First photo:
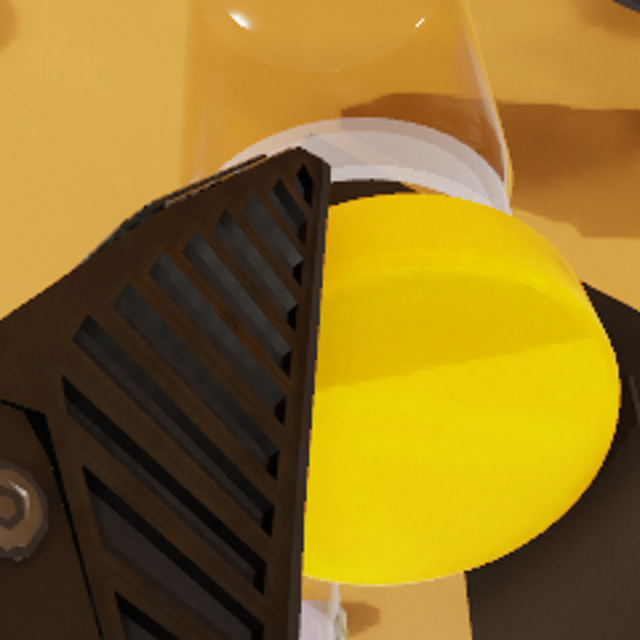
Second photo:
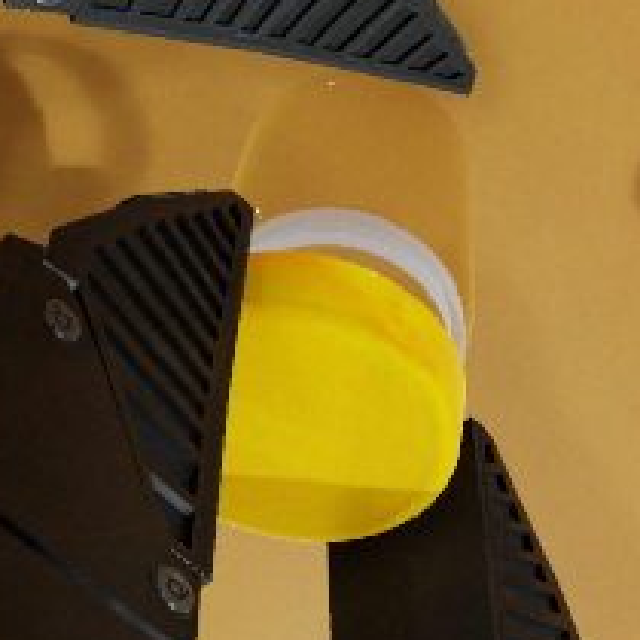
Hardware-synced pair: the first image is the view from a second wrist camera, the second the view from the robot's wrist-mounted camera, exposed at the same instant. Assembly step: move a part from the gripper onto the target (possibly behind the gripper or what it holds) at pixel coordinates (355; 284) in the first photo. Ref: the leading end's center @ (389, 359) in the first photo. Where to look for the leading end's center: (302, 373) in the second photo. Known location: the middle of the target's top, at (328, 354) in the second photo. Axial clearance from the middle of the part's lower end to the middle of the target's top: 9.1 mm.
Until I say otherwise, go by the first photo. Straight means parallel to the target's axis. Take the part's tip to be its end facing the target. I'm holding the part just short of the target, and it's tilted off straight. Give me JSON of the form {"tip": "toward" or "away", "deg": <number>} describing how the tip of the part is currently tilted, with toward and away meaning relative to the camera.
{"tip": "away", "deg": 13.4}

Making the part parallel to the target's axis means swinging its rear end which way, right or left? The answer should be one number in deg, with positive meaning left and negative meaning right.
3.9

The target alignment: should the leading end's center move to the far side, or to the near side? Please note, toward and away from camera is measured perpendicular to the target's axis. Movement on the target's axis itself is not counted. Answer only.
near side

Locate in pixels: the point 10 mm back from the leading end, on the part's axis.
(405, 426)

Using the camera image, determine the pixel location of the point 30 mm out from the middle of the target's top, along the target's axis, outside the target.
(382, 538)

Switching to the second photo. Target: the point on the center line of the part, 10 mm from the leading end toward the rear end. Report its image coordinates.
(289, 427)

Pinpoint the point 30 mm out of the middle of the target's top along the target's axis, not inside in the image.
(308, 477)

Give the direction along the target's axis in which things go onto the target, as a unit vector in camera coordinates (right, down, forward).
[0.09, -0.55, 0.83]

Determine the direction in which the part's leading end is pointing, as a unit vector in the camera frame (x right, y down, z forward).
[0.16, -0.72, 0.68]

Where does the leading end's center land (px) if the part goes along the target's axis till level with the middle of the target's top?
(308, 340)

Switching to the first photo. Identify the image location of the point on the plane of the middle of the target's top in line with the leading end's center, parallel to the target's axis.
(381, 293)

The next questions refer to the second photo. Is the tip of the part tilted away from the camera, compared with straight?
No
